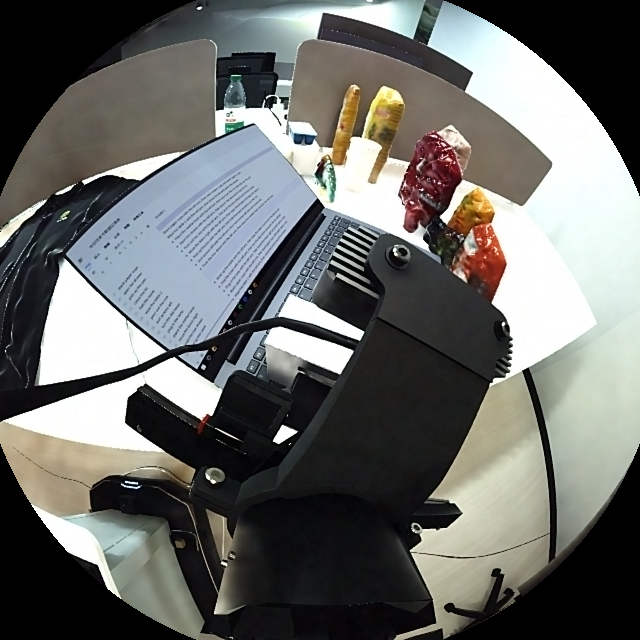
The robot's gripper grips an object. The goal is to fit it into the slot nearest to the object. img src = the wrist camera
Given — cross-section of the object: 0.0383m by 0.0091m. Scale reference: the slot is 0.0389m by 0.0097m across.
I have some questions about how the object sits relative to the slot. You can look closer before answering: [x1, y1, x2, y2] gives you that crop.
[280, 330, 390, 440]
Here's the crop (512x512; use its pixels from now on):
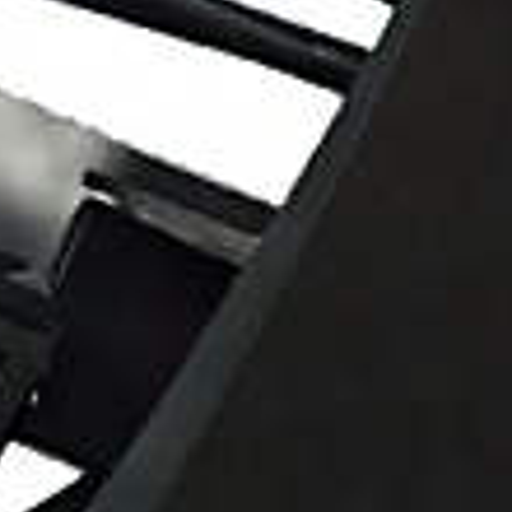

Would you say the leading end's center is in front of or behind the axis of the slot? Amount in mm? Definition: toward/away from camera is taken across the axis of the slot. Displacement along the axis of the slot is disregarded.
Hard to tell from this view: probably between 4.0 mm in front and 6.0 mm behind. I'd look again from closer, or from another side.

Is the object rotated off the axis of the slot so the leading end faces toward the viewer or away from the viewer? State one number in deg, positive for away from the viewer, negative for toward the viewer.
7

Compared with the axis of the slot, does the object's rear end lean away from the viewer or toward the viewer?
toward

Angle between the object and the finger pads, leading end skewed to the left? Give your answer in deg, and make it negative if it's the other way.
0

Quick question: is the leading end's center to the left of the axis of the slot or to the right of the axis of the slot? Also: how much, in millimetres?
0.1 mm left

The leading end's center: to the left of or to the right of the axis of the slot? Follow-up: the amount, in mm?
0.1 mm left

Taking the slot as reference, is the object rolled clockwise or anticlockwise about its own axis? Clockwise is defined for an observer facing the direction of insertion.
clockwise

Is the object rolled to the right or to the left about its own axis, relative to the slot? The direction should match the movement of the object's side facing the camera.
right
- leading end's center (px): [185, 250]
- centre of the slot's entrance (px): [196, 223]
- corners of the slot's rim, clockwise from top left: [86, 167], [316, 260], [299, 273], [80, 185]
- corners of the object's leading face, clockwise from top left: [88, 190], [298, 290], [275, 303], [73, 207]
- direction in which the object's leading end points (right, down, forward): [0.31, -0.73, 0.61]
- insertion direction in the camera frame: [0.34, -0.79, 0.51]
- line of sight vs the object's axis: 67°
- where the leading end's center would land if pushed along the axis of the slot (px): [192, 231]
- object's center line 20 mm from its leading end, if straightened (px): [141, 362]
